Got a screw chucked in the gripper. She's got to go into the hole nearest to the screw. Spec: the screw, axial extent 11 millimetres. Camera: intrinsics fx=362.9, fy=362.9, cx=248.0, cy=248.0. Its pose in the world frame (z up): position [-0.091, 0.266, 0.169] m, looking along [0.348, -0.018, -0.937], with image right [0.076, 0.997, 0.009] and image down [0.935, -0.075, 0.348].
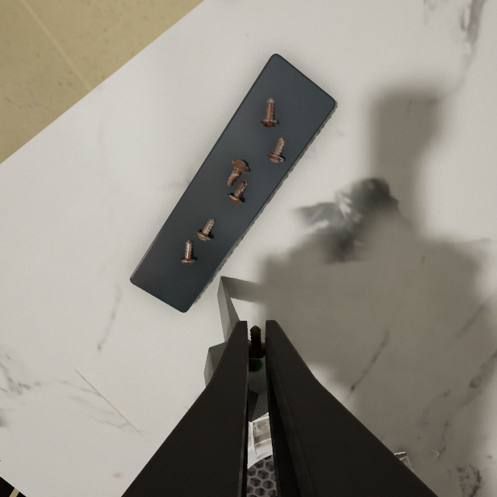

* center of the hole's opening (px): (248, 362)
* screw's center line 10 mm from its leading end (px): (255, 328)
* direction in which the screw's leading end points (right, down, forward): [0.05, 0.89, 0.46]
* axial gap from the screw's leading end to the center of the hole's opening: 10.5 mm

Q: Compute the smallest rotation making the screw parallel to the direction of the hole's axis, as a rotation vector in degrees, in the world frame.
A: [-2, -7, -15]

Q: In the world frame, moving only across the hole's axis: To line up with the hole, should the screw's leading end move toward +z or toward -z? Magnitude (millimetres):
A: -z, 9.4 mm

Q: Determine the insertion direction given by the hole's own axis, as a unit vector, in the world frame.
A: [0.96, -0.28, 0.00]

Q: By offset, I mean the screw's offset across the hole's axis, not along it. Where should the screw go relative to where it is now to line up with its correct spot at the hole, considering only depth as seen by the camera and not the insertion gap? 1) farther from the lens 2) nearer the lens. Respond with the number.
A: 1

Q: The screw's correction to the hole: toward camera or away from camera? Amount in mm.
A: Away from camera, 9.2 mm.

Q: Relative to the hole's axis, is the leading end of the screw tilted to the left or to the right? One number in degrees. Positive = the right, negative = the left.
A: 13

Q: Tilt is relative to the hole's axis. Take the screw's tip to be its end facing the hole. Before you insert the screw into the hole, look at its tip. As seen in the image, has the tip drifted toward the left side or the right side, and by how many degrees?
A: The right side, 13 degrees

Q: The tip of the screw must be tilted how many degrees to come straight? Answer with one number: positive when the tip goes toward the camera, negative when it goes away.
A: +10°

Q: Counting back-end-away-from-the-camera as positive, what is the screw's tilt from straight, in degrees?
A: -10 degrees
